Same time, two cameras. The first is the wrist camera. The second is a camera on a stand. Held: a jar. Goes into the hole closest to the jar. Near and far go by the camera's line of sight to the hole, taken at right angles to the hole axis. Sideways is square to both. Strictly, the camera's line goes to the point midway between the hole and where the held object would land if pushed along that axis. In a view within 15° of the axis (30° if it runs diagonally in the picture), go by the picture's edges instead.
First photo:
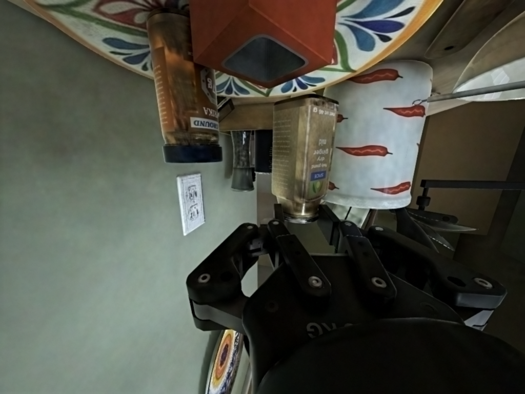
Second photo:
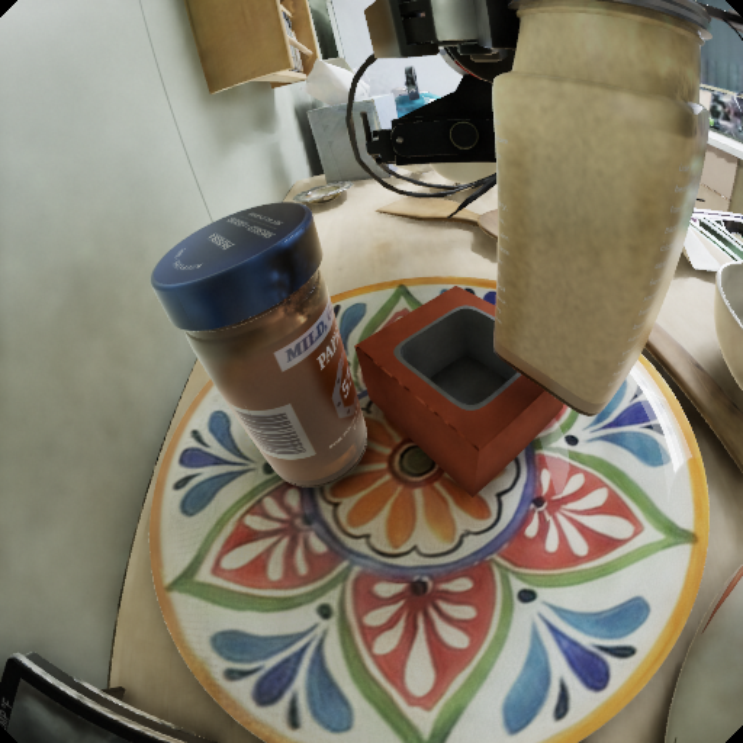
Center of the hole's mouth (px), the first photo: (264, 64)
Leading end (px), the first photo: (305, 101)
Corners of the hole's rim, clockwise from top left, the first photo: (220, 65), (261, 33), (309, 63), (266, 82)
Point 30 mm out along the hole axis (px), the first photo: (264, 109)
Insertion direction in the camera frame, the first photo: [0.00, -0.97, -0.24]
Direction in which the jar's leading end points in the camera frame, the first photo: [0.01, -0.95, -0.30]
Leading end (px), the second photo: (570, 350)
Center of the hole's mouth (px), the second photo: (468, 349)
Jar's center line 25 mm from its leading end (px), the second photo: (586, 291)
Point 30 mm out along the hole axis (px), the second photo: (468, 288)
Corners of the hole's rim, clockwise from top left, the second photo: (392, 351), (465, 304), (543, 349), (470, 412)
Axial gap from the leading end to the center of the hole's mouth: 19.0 mm
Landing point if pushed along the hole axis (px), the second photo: (560, 387)
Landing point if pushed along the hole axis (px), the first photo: (307, 76)
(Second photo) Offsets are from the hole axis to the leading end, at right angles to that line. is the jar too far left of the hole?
no
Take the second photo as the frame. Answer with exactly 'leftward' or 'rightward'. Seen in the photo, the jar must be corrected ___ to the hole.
leftward
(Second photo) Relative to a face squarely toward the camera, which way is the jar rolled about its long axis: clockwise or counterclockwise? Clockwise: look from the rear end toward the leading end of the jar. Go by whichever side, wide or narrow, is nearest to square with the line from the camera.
Clockwise
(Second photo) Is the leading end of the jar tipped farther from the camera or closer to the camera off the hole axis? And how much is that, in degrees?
4° farther
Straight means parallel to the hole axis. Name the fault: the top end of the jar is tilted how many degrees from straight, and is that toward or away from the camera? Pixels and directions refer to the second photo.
4 degrees toward the camera
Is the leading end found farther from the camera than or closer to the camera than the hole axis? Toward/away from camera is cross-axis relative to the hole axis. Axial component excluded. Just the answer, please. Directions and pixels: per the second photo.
Closer
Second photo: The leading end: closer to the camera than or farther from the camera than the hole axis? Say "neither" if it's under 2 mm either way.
Closer
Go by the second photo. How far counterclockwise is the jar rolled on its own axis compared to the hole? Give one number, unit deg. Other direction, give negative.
+1
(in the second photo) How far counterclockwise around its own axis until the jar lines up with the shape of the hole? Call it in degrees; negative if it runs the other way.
-1
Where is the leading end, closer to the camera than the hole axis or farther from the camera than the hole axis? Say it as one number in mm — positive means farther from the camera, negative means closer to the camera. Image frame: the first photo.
+23.3
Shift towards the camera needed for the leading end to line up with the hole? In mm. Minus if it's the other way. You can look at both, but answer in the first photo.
+23.3
